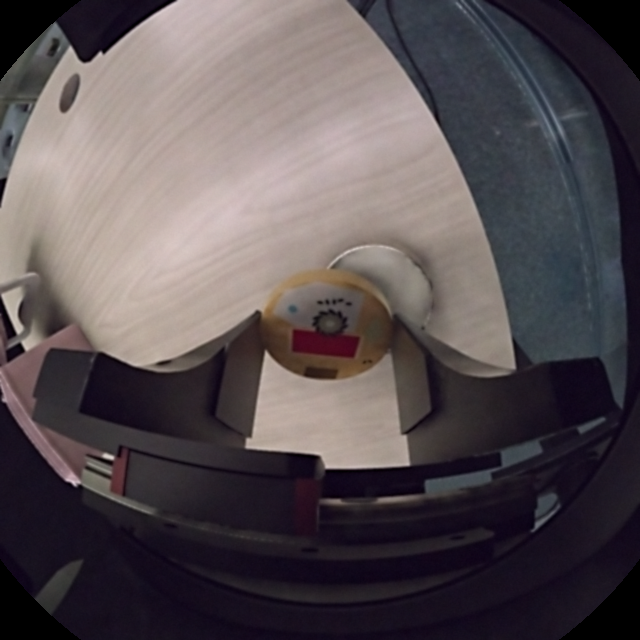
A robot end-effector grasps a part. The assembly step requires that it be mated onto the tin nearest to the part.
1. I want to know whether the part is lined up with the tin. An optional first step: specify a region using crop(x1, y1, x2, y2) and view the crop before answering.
crop(160, 90, 520, 450)
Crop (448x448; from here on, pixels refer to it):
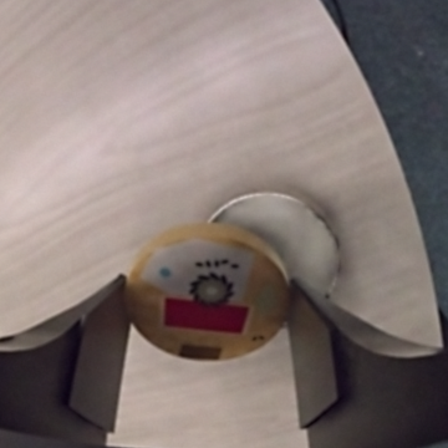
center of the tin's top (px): (266, 266)
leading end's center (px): (207, 294)
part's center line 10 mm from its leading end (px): (206, 310)
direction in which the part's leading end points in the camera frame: [0.04, -0.62, 0.78]
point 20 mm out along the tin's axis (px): (265, 284)
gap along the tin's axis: 12.7 mm
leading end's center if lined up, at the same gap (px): (265, 277)
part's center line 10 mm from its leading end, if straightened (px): (203, 305)
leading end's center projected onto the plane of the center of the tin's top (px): (212, 282)
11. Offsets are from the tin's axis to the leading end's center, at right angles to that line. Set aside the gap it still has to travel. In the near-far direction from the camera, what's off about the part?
It's too far from the camera.
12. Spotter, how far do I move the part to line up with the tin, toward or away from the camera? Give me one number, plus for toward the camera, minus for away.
+14.4 mm
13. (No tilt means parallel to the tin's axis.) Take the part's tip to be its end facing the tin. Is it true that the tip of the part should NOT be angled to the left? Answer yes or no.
yes
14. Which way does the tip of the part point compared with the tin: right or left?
Left
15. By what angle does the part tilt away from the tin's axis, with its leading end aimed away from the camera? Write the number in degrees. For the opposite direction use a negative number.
-12
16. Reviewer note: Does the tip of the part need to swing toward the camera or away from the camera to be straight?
The tip needs to swing 12° away from the camera.
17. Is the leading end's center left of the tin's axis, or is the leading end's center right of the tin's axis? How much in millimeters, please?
left, 22.0 mm
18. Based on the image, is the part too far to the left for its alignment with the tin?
Yes
